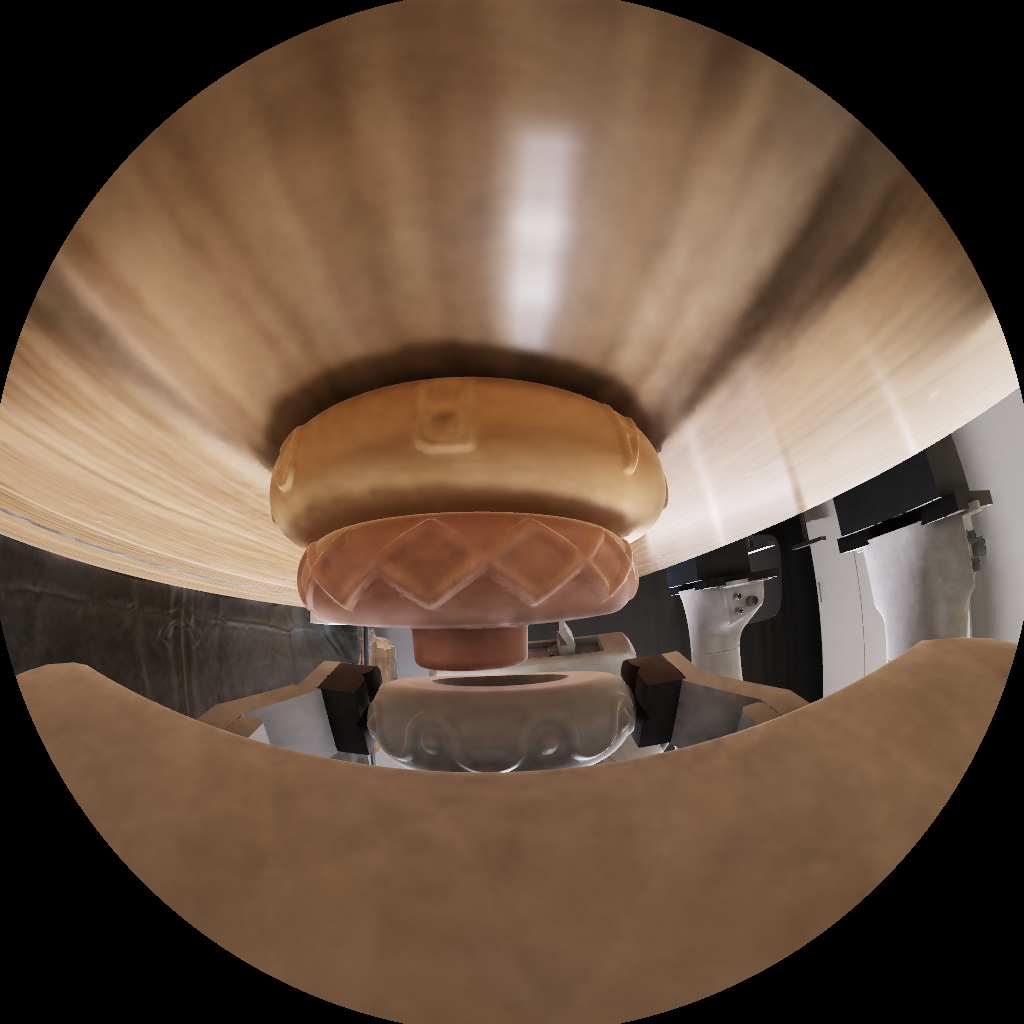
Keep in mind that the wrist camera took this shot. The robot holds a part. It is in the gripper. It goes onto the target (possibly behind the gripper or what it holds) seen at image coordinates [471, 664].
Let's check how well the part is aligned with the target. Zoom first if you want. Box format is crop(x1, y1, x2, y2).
crop(310, 470, 710, 870)
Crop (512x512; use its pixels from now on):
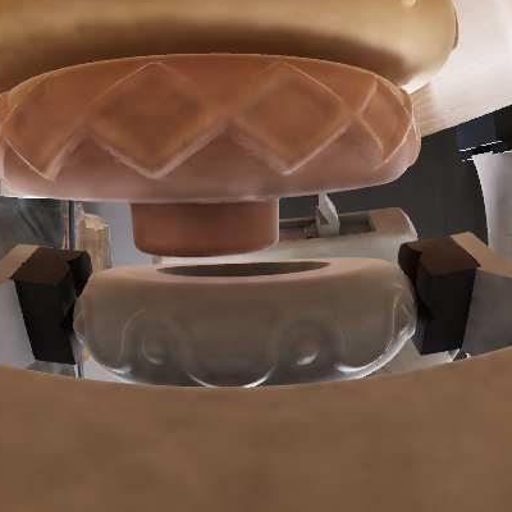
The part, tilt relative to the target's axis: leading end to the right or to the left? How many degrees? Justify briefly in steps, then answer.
Leading end at [243, 268]
20 mm back along its center line: [248, 369]
If it were straight, that would be at [249, 366]
The difference has a component of 1.8 px to the left
At about 5.39 px/mm, that's 1.8 / 5.39 = 0.3 mm
Its rear end leans asin(0.3 / 20) = 1° that way, so its leading end points to the right
Answer: 1 degree right
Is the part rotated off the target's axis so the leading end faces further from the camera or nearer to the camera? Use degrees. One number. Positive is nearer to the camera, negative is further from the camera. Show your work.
Leading end at [243, 268]
20 mm back along its center line: [248, 369]
If it were straight, that would be at [249, 366]
The difference has a component of 3.3 px nearer to the camera
At about 1.87 px/mm, that's 3.3 / 1.87 = 1.8 mm
Its rear end leans asin(1.8 / 20) = 5° that way, so its leading end points further from the camera
Answer: -5
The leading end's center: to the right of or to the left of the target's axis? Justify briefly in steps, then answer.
Leading end at [243, 268], target at [207, 248]
Gap along the axis ≈ 4.4 mm
Pushed straight on, it lands at [242, 245]
Its miss has a component of 35.5 px to the right
Scale that way ≈ 5.53 px/mm
Offset = 35.5 / 5.53 = 6.4 mm
Answer: Right
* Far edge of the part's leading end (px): [238, 260]
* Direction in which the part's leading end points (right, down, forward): [-0.05, -0.93, 0.38]
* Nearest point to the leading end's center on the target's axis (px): [208, 272]
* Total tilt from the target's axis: 5 degrees
